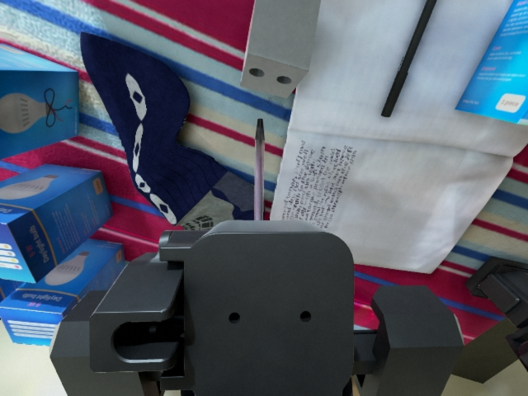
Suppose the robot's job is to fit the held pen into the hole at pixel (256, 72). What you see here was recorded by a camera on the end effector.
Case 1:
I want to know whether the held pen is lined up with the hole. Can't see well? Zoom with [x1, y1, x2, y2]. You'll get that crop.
[210, 50, 330, 170]
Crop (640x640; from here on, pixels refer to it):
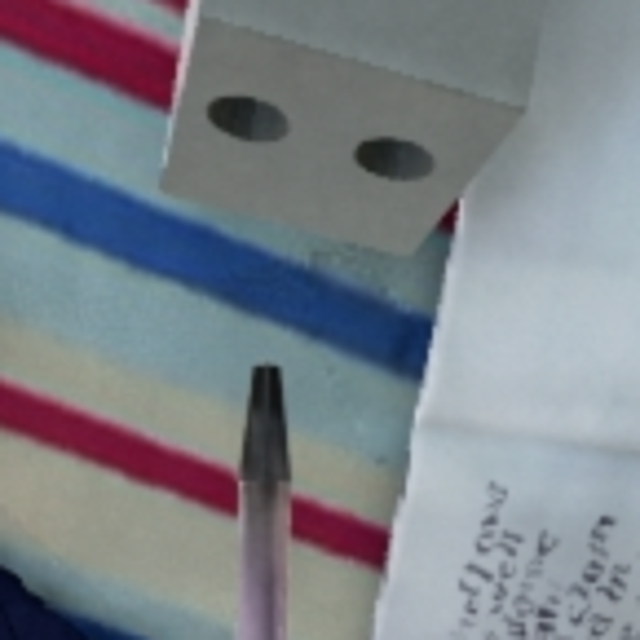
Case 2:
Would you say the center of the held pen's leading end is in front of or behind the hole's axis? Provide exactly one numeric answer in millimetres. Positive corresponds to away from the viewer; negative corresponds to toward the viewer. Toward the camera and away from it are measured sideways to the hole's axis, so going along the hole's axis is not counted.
6.2
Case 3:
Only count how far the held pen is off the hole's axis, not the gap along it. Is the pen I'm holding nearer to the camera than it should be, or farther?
It's farther than it should be.
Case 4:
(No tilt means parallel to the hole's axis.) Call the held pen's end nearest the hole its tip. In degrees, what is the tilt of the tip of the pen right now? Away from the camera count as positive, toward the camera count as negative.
-9°
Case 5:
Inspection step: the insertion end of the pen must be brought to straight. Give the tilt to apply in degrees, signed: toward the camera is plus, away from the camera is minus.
-9°
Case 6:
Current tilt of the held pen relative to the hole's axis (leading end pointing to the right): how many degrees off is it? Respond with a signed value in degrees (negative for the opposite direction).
-9
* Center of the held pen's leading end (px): (266, 359)
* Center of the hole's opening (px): (248, 119)
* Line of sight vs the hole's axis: 63 degrees
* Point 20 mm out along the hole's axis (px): (224, 266)
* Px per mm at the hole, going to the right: 7.4
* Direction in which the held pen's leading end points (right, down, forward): [0.02, -0.98, -0.20]
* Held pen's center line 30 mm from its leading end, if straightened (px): (232, 568)
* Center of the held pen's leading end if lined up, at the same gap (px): (213, 334)
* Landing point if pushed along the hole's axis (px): (300, 153)
